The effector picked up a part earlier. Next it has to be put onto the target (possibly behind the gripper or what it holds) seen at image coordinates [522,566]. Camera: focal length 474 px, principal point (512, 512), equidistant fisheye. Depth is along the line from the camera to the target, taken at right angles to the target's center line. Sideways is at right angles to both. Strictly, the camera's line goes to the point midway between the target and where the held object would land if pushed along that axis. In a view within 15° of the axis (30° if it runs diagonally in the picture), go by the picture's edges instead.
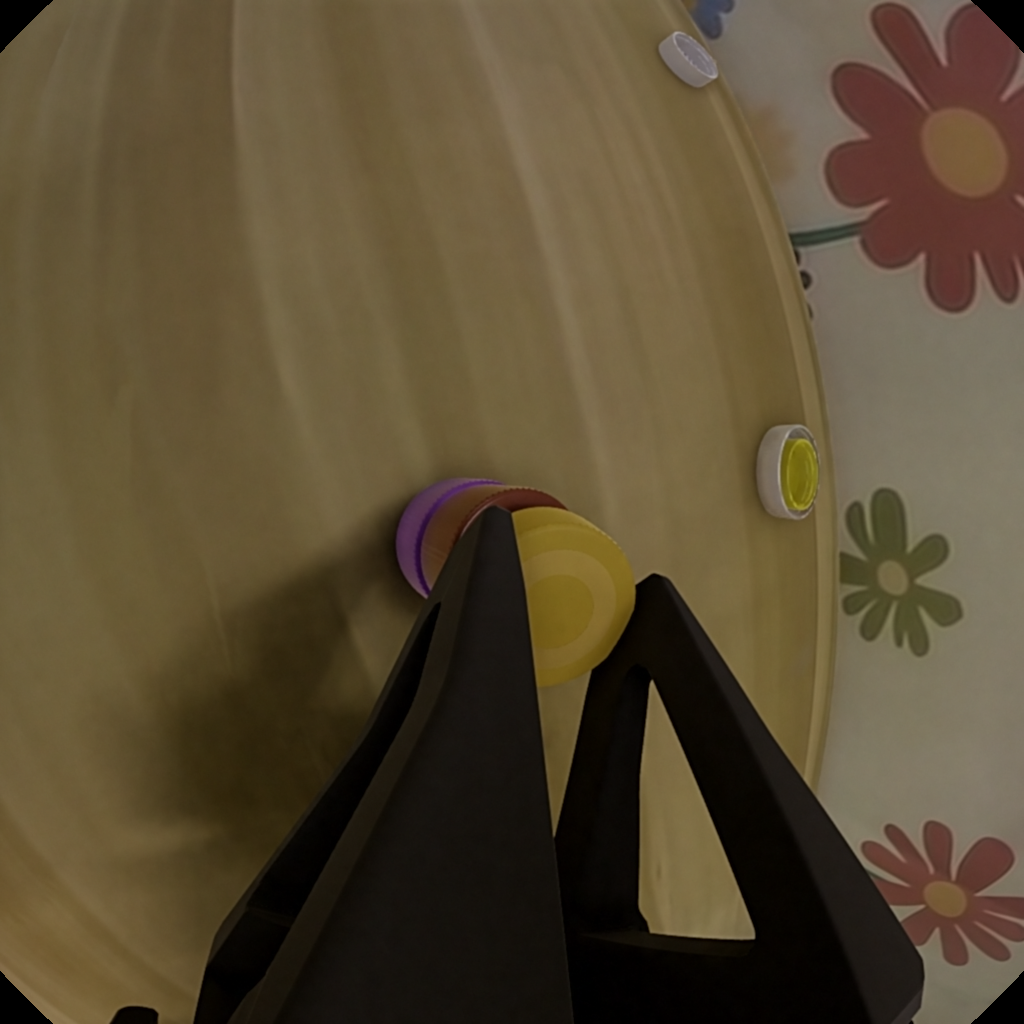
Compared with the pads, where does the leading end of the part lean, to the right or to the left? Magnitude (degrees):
0°
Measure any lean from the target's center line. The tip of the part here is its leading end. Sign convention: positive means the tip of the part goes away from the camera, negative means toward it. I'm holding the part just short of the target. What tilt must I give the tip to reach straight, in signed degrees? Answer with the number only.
-8
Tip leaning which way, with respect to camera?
Away from the camera.
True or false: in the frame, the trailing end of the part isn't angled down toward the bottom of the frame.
False
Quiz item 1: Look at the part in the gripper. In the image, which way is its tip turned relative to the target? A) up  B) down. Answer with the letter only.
A
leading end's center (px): (536, 587)
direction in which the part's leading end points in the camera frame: [-0.24, -0.24, 0.94]
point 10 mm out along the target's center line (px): (551, 576)
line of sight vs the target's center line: 31°
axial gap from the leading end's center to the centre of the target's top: 0.6 cm
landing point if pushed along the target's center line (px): (521, 581)
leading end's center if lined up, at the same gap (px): (537, 571)
